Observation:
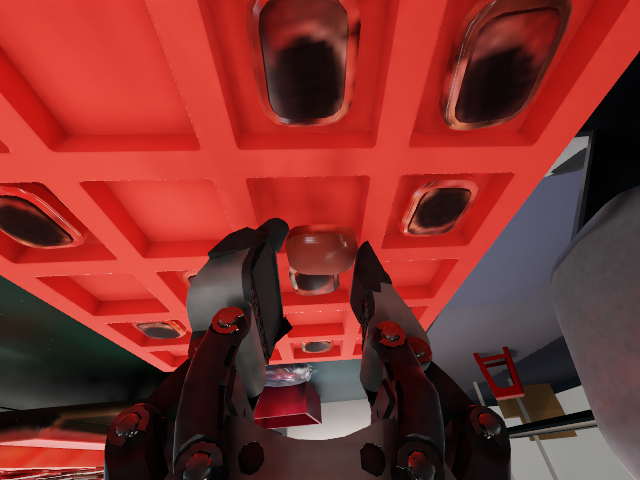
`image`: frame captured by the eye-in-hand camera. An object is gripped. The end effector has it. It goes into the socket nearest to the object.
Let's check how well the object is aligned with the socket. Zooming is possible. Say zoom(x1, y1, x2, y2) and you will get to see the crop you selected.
zoom(180, 40, 440, 300)
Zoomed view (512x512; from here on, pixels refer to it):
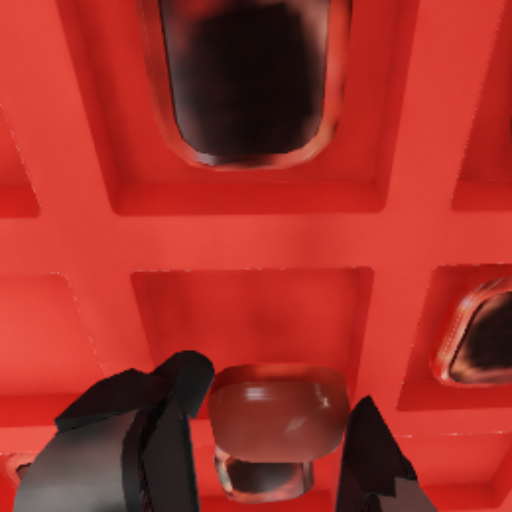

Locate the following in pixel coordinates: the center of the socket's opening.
(258, 355)

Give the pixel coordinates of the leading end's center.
(278, 400)

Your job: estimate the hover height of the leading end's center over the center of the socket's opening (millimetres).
7.6 mm

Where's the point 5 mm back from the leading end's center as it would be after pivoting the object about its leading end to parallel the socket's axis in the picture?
(279, 416)

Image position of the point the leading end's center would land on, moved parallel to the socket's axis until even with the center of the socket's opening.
(275, 378)

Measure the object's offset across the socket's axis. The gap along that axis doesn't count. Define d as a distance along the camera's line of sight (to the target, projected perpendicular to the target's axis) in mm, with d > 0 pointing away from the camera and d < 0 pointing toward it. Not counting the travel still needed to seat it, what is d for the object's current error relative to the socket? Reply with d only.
9.1

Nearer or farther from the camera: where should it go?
nearer

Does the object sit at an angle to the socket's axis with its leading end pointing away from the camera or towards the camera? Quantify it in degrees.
Towards, 8°

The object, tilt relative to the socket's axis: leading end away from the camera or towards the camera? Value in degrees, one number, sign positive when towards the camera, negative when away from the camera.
8

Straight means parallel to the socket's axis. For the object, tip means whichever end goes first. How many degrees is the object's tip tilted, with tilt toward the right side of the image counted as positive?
4°
